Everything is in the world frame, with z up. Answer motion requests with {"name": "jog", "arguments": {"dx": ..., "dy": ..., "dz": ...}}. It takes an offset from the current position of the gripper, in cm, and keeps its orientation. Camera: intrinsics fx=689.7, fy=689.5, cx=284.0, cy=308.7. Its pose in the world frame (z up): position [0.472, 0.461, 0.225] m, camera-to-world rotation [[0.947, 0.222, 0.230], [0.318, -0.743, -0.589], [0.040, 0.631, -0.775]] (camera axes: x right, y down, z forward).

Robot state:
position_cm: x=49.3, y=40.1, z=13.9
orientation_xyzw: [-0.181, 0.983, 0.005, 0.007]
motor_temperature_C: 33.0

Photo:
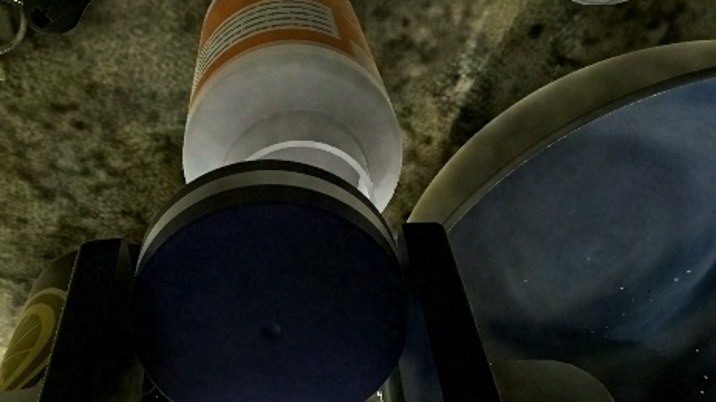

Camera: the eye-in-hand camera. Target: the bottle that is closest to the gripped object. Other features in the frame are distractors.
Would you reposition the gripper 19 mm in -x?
{"name": "jog", "arguments": {"dx": -1.9, "dy": 0.0, "dz": 0.0}}
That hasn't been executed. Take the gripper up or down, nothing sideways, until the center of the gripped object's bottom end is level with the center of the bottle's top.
{"name": "jog", "arguments": {"dx": 0.0, "dy": 0.0, "dz": -3.6}}
